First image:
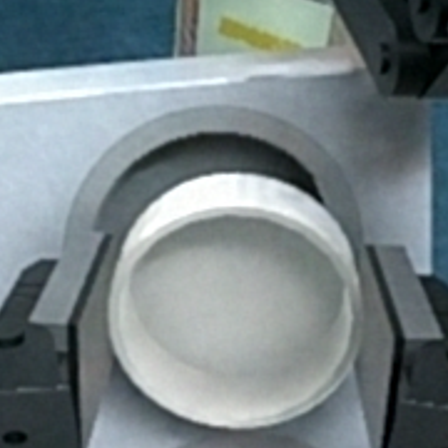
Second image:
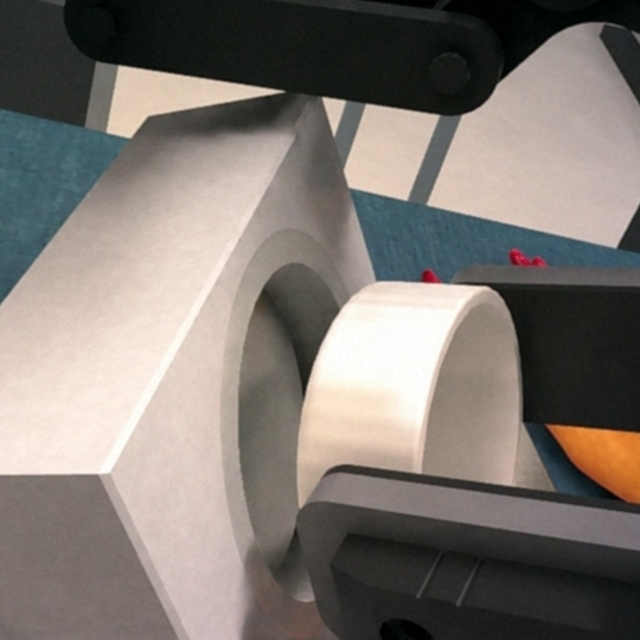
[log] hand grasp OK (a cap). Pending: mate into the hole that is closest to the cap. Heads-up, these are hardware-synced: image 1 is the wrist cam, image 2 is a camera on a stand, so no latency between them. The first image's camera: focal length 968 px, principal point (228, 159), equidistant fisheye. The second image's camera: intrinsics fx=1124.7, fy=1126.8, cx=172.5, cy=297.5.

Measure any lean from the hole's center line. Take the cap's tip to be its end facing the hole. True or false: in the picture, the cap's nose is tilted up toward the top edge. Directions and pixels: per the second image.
True
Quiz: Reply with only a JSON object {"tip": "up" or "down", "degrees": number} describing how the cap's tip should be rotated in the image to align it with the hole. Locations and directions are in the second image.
{"tip": "down", "degrees": 9.3}
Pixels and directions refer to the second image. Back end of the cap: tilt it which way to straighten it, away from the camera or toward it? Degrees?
Away from the camera, 4.5°
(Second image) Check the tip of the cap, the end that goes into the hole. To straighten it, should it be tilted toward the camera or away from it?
Toward the camera
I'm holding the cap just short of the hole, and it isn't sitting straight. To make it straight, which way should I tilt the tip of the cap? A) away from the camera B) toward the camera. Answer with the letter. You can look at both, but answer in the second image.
B
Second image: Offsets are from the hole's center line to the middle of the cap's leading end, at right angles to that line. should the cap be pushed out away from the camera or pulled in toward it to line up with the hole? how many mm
pulled in toward the camera, 4.1 mm
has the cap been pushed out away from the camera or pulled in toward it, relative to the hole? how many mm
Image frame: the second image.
pushed out away from the camera, 4.1 mm
